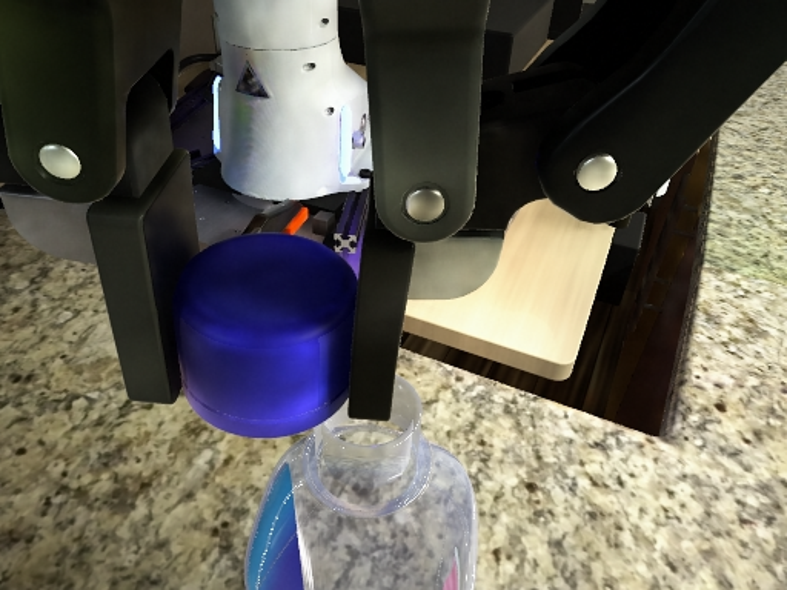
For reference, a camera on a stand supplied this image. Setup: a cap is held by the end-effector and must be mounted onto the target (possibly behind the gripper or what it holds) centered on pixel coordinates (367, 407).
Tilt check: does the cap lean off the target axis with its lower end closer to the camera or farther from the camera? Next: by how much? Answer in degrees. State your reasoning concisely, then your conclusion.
Lower end at x=271, y=370
20 mm back along its center line: x=268, y=284
If it were straight, that would be at x=261, y=283
The difference has a component of 1.4 px closer to the camera
At about 3.77 px/mm, that's 1.4 / 3.77 = 0.4 mm
Its top leans asin(0.4 / 20) = 1° that way, so its lower end points farther from the camera
So: farther, 1°
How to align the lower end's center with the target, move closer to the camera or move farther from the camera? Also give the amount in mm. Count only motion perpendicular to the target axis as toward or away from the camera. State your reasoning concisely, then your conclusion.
Lower end at x=271, y=370, target at x=367, y=407
Gap along the axis ≈ 26.9 mm
Pushed straight on, it lands at x=281, y=460
Its miss has a component of 47.8 px closer to the camera
Scale that way ≈ 3.63 px/mm
Offset = 47.8 / 3.63 = 13.2 mm
So: farther, 13.2 mm
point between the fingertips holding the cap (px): x=269, y=371
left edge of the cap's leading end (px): x=183, y=371
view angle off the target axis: 41°
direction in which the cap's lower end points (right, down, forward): [-0.10, 0.77, 0.63]
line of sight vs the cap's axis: 44°
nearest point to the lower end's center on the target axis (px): x=370, y=318
